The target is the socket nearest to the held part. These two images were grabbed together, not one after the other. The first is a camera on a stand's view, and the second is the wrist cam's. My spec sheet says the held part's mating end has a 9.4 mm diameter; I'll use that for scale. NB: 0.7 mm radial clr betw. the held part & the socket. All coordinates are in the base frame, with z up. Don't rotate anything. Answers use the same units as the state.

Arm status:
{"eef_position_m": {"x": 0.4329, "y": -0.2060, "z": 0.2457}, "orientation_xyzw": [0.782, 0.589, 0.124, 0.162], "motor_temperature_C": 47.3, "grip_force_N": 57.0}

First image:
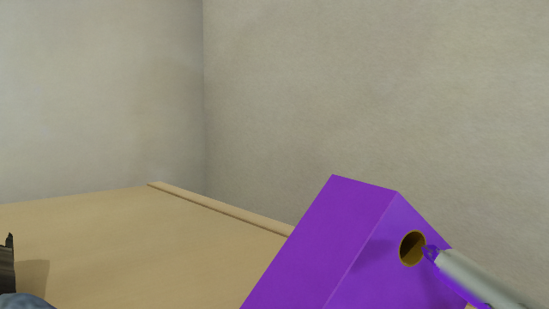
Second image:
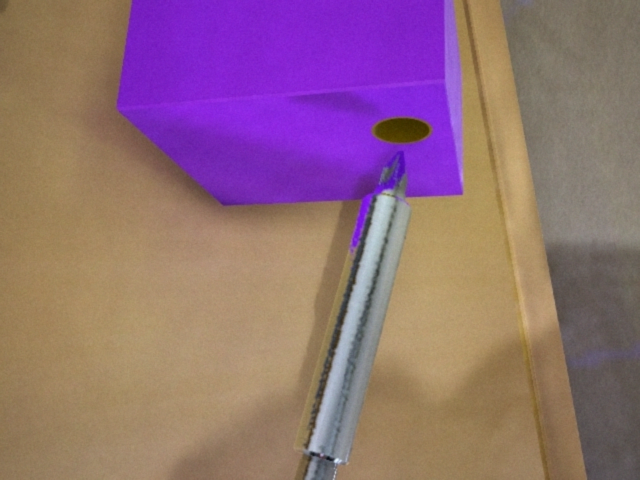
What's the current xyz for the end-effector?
{"x": 0.4329, "y": -0.2060, "z": 0.2457}

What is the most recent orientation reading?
[0.782, 0.589, 0.124, 0.162]

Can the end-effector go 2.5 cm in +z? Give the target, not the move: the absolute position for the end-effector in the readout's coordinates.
{"x": 0.4329, "y": -0.2060, "z": 0.2707}
